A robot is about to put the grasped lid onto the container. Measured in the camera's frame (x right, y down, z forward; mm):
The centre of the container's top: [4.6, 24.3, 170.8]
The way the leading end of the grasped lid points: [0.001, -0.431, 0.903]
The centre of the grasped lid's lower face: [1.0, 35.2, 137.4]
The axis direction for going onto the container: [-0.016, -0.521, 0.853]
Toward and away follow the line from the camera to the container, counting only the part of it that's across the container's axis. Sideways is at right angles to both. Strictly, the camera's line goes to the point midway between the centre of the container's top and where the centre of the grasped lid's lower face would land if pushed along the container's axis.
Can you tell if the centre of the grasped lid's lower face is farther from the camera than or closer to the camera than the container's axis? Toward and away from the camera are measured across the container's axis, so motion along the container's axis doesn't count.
Closer

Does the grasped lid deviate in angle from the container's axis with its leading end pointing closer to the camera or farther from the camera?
Farther

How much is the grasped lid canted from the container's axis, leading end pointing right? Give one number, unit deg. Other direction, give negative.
1

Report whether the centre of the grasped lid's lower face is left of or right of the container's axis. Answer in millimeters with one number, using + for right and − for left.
-3.8
